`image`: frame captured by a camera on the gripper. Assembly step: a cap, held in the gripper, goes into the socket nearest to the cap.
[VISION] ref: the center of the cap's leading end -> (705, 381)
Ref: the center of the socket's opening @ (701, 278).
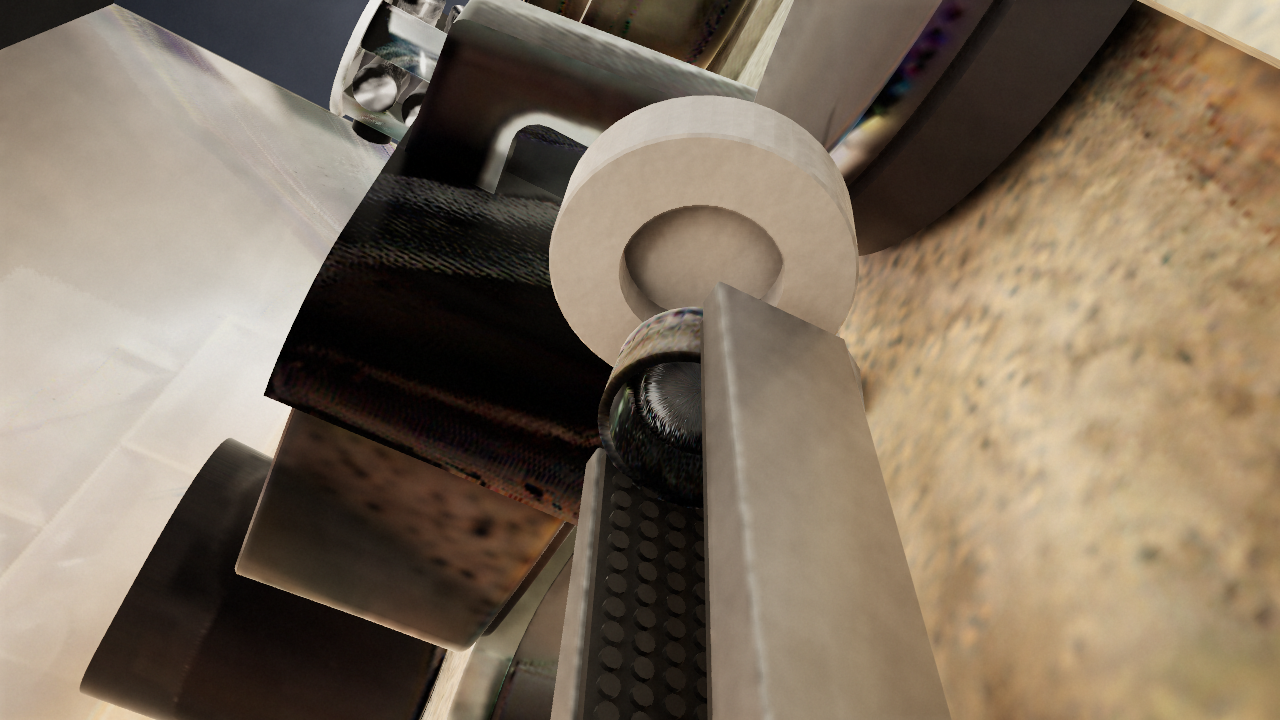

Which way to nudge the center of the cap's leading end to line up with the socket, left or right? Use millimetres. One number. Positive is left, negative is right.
2
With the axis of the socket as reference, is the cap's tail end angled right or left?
left
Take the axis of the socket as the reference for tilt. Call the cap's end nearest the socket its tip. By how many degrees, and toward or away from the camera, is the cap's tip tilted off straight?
4 degrees, away from the camera.
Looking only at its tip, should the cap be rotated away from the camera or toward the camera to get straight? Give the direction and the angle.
Toward the camera, 4°
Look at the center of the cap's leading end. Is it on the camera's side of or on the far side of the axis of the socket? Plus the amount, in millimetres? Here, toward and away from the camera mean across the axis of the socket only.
0 mm
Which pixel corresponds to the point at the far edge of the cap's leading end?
(698, 450)
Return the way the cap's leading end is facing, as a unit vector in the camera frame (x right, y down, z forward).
[0.22, -0.56, 0.80]
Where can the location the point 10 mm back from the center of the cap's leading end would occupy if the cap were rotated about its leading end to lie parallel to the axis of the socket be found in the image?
(702, 423)
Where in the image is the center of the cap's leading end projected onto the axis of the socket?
(691, 378)
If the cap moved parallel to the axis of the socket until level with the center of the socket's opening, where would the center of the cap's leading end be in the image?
(713, 280)
